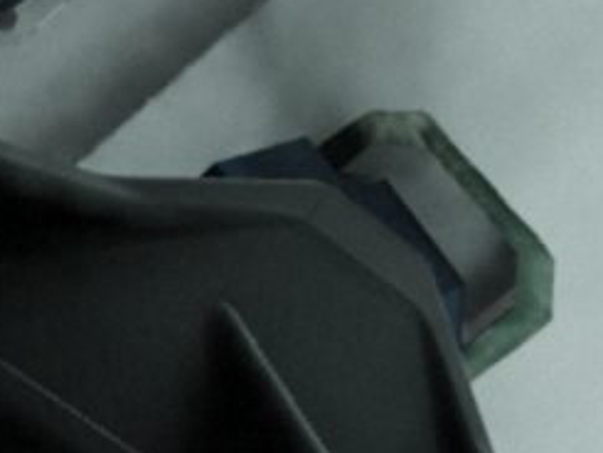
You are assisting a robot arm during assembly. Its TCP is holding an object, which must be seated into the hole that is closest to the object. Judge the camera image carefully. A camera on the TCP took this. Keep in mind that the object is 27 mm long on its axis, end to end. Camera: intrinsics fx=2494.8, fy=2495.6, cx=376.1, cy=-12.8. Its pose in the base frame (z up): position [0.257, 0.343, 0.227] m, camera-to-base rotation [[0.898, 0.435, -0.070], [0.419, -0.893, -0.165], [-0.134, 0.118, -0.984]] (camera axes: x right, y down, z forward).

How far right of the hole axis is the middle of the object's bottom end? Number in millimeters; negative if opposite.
-2.9
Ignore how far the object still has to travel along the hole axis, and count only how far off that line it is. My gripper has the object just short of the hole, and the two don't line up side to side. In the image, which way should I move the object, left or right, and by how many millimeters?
Right, 2.9 mm
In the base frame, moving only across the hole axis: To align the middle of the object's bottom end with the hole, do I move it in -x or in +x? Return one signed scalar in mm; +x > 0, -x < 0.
+2.1
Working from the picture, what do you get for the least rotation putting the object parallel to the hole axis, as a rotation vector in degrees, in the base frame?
[-5, 15, 0]
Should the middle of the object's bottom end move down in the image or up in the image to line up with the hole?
Up
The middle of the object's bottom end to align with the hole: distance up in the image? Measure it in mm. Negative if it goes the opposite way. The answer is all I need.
+1.3
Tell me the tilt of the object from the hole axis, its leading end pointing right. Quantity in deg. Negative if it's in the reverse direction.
+16
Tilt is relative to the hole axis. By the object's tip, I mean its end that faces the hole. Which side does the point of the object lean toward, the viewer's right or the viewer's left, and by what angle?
The viewer's right, 16°
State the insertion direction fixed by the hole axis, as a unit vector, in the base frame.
[0.00, 0.00, -1.00]
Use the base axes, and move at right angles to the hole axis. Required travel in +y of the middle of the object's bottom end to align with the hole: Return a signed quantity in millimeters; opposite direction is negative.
+2.4
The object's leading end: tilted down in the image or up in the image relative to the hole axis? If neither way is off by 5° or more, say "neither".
neither
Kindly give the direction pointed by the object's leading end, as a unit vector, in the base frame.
[0.26, 0.08, -0.96]
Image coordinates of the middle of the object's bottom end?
(388, 262)
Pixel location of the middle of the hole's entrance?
(429, 237)
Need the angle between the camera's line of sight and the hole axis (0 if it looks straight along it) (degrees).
14
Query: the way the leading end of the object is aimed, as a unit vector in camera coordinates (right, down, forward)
[0.40, -0.07, 0.91]
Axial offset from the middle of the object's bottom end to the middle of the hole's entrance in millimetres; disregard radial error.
Unclear from nearly end-on: probably 0 to 9 mm. A look from the side would help.
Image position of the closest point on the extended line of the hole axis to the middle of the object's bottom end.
(423, 248)
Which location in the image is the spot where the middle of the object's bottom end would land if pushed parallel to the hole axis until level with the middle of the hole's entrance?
(395, 250)
